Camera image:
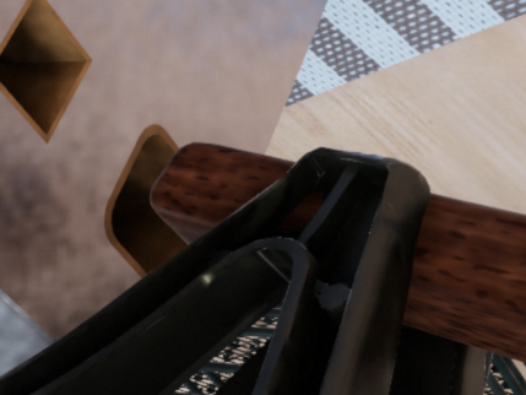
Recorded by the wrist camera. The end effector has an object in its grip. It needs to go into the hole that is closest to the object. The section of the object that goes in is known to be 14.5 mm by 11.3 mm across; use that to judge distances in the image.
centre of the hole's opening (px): (163, 215)
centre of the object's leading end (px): (191, 198)
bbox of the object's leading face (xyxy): [144, 142, 235, 253]
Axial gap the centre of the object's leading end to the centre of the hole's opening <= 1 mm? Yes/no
no
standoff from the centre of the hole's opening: 10 mm
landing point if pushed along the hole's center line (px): (129, 194)
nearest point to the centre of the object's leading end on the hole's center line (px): (224, 220)
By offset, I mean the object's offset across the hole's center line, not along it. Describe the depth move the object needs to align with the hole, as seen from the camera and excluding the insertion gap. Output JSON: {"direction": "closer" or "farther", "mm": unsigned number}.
{"direction": "farther", "mm": 8}
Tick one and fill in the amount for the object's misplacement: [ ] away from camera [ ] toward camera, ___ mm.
Toward camera, 8 mm
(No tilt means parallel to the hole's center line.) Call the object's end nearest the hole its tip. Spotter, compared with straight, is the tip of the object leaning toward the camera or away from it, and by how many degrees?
Away from the camera, 15°
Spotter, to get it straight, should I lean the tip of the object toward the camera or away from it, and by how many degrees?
Toward the camera, 15°
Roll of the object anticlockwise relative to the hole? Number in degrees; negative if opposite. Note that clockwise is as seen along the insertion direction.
1
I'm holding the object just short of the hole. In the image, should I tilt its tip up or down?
Down
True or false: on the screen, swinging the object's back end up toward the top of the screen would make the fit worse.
False
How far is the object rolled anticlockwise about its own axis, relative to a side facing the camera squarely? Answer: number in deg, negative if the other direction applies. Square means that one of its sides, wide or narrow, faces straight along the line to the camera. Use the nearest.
-24
